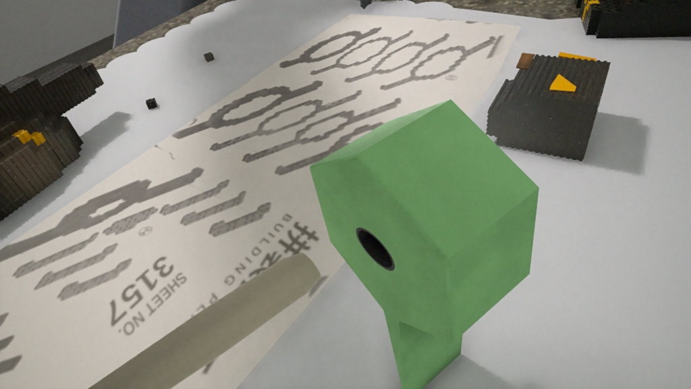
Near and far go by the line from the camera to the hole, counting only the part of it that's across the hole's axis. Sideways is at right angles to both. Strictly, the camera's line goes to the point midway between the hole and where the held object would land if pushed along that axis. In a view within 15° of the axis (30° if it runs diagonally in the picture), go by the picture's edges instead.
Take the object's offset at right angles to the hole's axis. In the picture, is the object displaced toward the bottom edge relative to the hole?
No

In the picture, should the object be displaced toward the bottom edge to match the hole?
Yes

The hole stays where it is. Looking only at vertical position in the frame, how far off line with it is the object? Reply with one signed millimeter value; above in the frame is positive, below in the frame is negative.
+6 mm
